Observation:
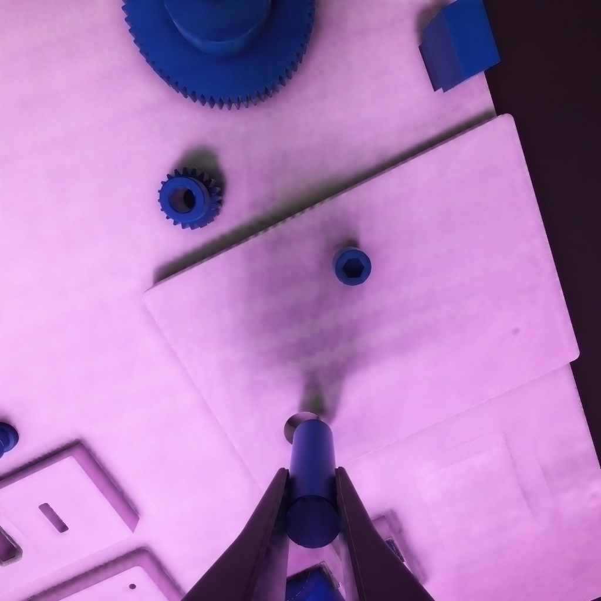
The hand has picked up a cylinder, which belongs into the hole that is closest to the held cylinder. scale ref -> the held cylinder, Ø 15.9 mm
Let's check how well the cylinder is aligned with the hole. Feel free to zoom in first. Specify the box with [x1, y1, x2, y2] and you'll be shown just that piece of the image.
[150, 330, 400, 580]
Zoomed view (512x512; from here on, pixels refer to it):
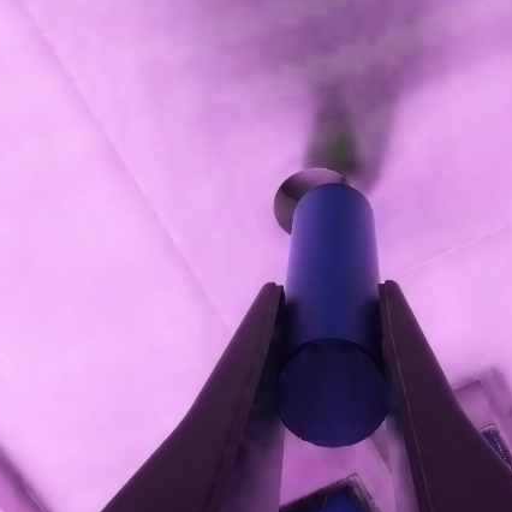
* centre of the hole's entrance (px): (315, 205)
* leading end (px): (333, 220)
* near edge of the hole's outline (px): (309, 168)
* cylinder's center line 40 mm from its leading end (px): (332, 350)
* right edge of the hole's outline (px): (356, 198)
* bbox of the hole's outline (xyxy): [274, 168, 356, 240]
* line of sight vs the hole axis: 34.5 deg
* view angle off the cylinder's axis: 26.3 deg
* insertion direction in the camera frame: [-0.07, -0.26, 0.96]
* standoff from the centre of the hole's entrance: 9.3 mm
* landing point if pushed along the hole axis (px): (329, 193)
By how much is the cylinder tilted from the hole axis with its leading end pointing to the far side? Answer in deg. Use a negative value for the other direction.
9.6
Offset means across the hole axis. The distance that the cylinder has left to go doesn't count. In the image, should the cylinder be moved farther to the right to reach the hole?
No
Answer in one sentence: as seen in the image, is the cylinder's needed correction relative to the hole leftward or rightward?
Its needed correction is leftward.
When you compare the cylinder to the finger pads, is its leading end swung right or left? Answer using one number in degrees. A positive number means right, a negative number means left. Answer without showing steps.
0.0
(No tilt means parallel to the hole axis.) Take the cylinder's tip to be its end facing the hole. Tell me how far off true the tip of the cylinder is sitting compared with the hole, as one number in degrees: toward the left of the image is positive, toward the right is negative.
-4.9°
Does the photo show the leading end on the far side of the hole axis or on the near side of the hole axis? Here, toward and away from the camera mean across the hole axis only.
near side
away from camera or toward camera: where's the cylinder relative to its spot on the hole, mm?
toward camera, 2.3 mm
